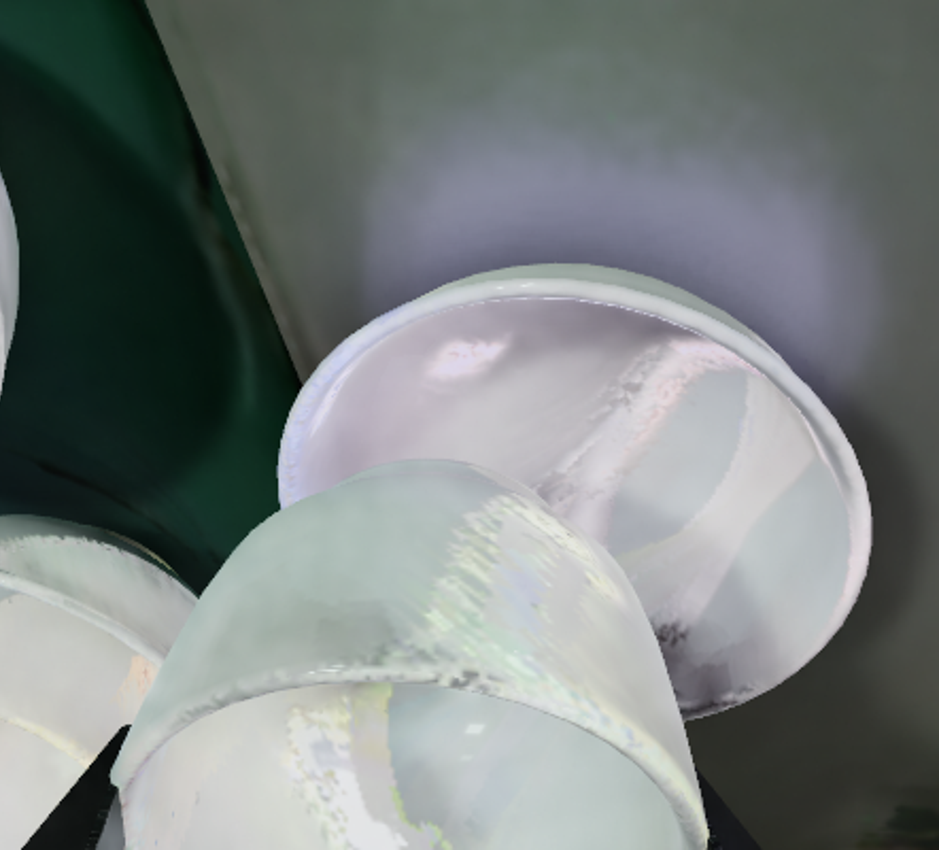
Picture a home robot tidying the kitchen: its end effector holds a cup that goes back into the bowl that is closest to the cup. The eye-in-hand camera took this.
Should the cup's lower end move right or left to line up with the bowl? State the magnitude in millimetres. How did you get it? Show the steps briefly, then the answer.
Leading end at (436, 562), bowl at (560, 538)
Gap along the axis ≈ 5.7 mm
Pushed straight in, it lands at (444, 536)
Its miss has a component of 113.5 px left
Scale that way ≈ 6.62 px/mm
Offset = 113.5 / 6.62 = 17.1 mm
Answer: right, 17.1 mm
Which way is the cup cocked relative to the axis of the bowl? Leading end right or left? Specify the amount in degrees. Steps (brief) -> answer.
Leading end at (436, 562)
30 mm back along its center line: (418, 727)
If it were straight, that would be at (387, 722)
The difference has a component of 31.9 px right
At about 7.68 px/mm, that's 31.9 / 7.68 = 4.2 mm
Its back end leans asin(4.2 / 30) = 8° that way, so its leading end points left
Answer: left, 8 degrees
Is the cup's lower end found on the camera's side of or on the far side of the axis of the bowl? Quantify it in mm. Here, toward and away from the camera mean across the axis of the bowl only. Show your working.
Leading end at (436, 562), bowl at (560, 538)
Gap along the axis ≈ 5.7 mm
Pushed straight in, it lands at (444, 536)
Its miss has a component of 27.3 px away from the camera
Scale that way ≈ 4.77 px/mm
Offset = 27.3 / 4.77 = 5.7 mm
Answer: far side, 5.7 mm
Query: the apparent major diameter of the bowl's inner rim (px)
566 px
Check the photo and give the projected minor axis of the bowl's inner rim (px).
412 px
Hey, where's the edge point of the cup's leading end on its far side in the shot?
(417, 653)
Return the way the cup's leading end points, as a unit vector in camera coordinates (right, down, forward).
[0.05, -0.62, 0.78]
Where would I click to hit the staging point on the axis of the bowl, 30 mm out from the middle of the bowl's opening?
(530, 694)
